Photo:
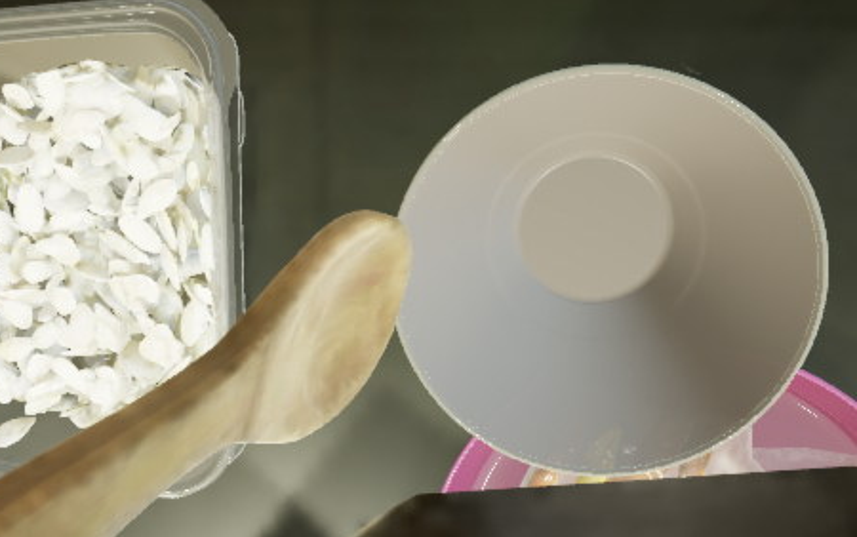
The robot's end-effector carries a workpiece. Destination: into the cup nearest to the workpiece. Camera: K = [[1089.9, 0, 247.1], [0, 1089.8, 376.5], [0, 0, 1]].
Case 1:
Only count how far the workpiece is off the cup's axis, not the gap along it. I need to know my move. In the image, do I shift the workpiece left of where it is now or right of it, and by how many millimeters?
Right of it, 47 mm
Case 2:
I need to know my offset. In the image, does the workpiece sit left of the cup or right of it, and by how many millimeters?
Left of it, 47 mm
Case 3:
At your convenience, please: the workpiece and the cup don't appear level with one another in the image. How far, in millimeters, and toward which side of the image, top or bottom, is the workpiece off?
Toward the bottom, 4 mm
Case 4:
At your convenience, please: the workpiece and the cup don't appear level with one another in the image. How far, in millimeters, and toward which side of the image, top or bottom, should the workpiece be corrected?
Toward the top, 4 mm
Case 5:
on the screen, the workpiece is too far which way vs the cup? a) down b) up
a
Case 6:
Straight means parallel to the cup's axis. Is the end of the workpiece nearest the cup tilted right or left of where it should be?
right
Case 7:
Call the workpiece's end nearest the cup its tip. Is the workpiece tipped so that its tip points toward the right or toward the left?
Its tip points toward the right.
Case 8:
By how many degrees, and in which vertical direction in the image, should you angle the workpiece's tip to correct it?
4° down
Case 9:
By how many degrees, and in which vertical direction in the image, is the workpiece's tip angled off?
4° up
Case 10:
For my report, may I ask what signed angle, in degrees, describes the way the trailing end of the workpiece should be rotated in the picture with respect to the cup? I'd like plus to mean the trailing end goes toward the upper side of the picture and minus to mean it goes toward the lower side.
+4°
